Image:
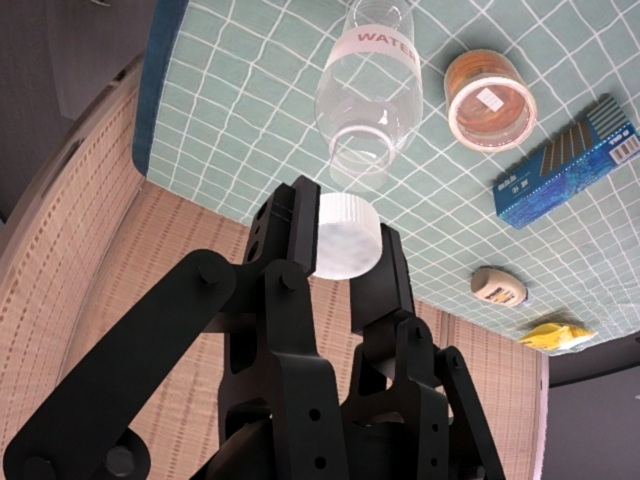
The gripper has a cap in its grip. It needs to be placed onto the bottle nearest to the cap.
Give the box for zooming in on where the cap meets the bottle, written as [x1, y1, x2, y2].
[210, 90, 470, 350]
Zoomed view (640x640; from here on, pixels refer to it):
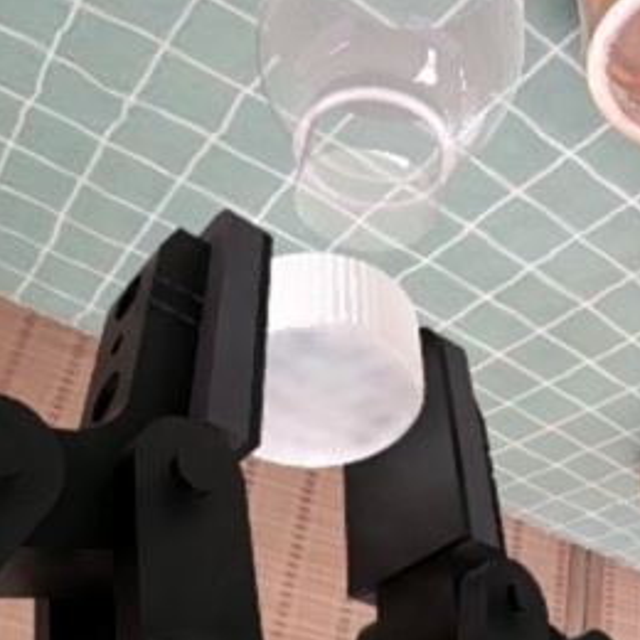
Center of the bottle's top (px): (366, 203)
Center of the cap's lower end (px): (312, 332)
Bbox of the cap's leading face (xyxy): [207, 250, 416, 400]
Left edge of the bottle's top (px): (293, 190)
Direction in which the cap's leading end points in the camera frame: [0.03, -0.74, 0.68]
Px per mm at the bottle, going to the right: 5.6
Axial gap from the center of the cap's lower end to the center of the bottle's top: 3.47 cm
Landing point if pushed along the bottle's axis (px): (343, 169)
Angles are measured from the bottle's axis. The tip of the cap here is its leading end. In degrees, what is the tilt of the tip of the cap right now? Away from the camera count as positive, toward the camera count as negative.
+10.5°
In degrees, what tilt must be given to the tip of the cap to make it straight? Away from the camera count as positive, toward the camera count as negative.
-10.5°
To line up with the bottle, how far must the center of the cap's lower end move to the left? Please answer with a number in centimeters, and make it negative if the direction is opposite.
-0.48
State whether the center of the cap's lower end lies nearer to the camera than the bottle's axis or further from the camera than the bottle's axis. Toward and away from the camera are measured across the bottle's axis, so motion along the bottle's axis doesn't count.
Nearer
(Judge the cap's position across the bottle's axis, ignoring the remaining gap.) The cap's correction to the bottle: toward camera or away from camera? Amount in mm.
Away from camera, 7.2 mm.
